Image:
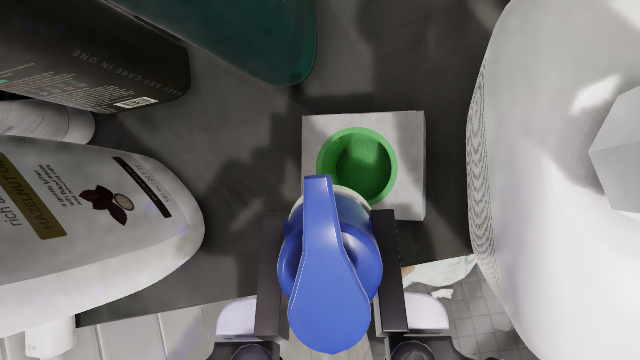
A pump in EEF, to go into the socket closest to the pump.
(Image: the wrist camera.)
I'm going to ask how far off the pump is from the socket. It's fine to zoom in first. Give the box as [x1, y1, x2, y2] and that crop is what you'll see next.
[200, 80, 480, 360]
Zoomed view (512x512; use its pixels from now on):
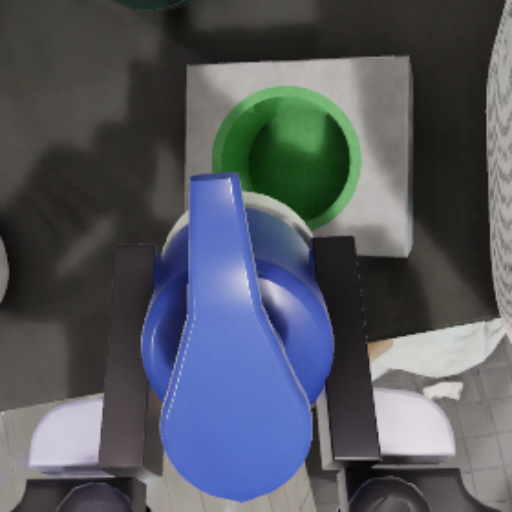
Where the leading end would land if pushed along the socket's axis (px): (280, 249)
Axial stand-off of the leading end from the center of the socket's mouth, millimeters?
Can't tell exactly from nearly end-on: roughly 29 to 49 mm. A side view would help.
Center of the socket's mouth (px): (284, 160)
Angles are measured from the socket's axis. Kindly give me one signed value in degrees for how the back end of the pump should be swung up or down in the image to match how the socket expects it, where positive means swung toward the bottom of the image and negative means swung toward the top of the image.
-14°
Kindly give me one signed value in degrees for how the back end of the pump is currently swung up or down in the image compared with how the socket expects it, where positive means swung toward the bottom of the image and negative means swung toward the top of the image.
+14°
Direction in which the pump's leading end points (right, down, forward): [0.03, -0.24, 0.97]
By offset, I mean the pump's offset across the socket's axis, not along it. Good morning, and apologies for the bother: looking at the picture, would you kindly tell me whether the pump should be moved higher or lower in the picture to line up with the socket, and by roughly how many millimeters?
Higher, by 24 mm
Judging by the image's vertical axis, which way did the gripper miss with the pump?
Down
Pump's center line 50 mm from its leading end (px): (240, 387)
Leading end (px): (241, 264)
